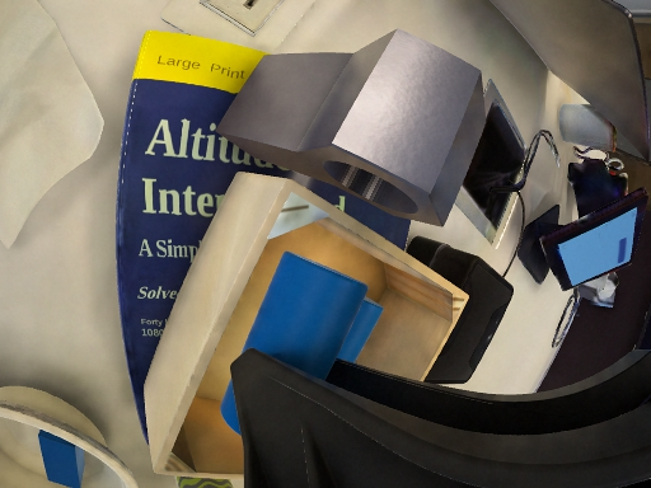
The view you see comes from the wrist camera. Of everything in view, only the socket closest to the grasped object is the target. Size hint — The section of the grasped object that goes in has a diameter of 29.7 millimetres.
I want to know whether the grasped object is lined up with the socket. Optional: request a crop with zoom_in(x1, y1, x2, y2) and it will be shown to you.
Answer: zoom_in(200, 100, 500, 400)
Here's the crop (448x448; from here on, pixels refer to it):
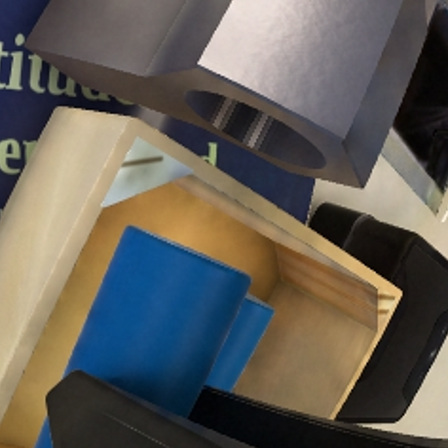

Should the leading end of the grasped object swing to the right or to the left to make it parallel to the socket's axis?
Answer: Right

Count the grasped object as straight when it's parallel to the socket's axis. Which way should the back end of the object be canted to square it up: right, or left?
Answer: It should be canted left.

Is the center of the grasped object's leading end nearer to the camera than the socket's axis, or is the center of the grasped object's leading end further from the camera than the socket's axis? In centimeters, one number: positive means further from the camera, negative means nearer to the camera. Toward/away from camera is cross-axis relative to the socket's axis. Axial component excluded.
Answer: 0.24
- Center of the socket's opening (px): [253, 131]
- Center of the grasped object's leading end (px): [190, 249]
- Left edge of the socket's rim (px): [182, 96]
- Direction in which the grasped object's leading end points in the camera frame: [0.39, -0.92, 0.04]
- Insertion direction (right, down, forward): [0.46, -0.89, 0.00]
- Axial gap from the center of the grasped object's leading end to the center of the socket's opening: 2.83 cm
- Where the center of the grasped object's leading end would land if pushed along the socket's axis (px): [250, 132]
